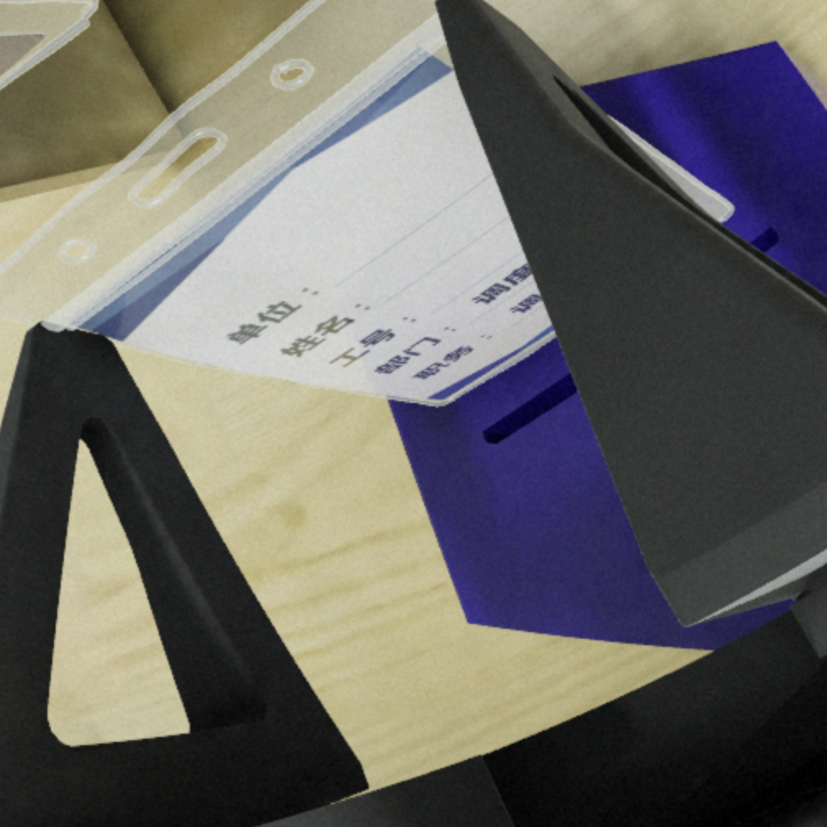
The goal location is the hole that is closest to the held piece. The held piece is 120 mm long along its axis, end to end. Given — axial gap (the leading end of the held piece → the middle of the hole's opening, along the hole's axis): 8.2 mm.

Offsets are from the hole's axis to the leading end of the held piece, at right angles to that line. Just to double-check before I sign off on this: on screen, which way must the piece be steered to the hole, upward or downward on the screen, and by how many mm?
Downward, 4.0 mm
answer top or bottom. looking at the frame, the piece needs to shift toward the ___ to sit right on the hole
bottom
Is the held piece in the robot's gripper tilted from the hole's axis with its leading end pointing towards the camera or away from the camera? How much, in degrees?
Away, 7°
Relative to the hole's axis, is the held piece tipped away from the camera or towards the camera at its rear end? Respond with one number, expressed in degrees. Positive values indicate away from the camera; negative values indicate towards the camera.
-7
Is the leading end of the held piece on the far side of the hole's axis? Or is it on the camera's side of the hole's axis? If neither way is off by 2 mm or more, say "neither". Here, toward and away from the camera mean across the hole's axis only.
Far side
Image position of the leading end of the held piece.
(584, 316)
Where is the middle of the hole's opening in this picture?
(624, 347)
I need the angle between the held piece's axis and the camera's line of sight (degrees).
26°
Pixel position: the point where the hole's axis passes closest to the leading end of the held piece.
(603, 342)
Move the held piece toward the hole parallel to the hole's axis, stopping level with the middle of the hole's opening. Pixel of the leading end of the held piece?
(605, 322)
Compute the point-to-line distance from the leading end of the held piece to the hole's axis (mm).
7.4 mm
